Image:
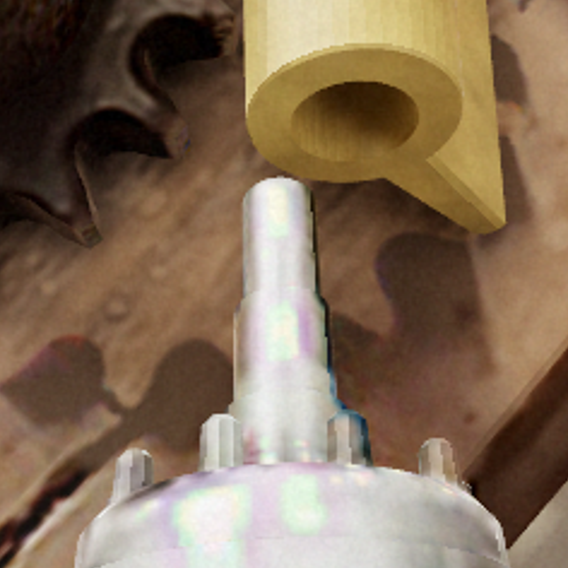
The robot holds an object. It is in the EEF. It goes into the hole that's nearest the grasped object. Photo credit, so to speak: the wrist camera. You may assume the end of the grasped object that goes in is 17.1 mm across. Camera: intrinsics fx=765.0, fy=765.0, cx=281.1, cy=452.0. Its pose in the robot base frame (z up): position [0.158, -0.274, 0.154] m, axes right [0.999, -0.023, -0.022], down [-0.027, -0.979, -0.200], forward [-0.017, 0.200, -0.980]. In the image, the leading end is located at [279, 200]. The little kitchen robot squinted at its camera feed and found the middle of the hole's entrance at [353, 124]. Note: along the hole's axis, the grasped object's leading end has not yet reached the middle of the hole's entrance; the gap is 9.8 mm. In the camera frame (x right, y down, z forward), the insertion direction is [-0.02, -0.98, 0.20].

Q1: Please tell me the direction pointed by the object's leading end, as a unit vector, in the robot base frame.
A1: [-0.01, 0.97, -0.23]
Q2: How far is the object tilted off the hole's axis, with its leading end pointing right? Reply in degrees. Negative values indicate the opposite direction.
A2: -1
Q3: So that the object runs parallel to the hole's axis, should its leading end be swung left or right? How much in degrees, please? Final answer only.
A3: right, 1°
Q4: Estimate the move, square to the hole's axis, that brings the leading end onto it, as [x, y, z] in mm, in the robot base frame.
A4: [11.6, 0.0, 4.2]
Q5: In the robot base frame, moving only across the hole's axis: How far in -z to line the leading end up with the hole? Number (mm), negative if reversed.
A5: -4.2
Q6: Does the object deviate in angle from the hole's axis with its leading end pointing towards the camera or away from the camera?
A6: away
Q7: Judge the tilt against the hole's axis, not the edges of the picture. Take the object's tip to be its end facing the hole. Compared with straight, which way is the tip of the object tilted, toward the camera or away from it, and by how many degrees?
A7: Away from the camera, 13°
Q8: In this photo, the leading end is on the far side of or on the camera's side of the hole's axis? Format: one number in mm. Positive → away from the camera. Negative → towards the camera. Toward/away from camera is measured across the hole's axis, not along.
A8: 3.7
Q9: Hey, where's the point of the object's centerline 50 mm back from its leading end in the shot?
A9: [288, 504]
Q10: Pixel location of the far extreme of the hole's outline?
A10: [352, 161]
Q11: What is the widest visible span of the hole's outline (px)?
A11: 130 px
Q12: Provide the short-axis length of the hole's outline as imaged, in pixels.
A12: 79 px
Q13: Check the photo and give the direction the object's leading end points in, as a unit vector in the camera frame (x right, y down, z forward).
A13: [-0.03, -0.91, 0.42]
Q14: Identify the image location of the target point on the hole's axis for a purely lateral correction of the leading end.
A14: [356, 183]
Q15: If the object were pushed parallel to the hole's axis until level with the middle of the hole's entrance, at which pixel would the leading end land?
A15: [277, 143]
